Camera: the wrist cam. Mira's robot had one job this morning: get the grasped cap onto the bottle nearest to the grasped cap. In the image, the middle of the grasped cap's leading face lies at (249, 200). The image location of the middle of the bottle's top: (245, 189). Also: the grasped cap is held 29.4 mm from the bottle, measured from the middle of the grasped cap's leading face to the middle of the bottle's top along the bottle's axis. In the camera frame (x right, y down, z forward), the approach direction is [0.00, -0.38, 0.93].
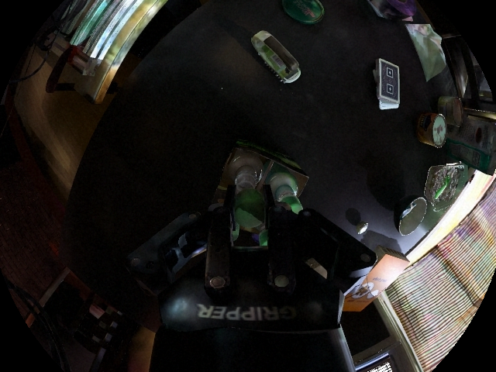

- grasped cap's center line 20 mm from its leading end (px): (249, 213)
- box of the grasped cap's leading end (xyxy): [235, 187, 263, 212]
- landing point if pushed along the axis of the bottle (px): (249, 187)
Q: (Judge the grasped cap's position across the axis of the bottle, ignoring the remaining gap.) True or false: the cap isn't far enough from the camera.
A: True
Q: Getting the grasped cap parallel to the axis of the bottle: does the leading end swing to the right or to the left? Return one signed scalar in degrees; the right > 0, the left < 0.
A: 0
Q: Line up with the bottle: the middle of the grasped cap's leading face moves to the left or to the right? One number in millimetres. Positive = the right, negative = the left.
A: -4
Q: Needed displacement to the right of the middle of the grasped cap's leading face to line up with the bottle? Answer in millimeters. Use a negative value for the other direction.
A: -4
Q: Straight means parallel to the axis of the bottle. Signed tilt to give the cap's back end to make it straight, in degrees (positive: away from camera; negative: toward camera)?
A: -4°
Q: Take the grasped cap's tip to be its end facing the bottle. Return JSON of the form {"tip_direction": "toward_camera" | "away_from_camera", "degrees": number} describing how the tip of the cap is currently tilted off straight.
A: {"tip_direction": "toward_camera", "degrees": 4}
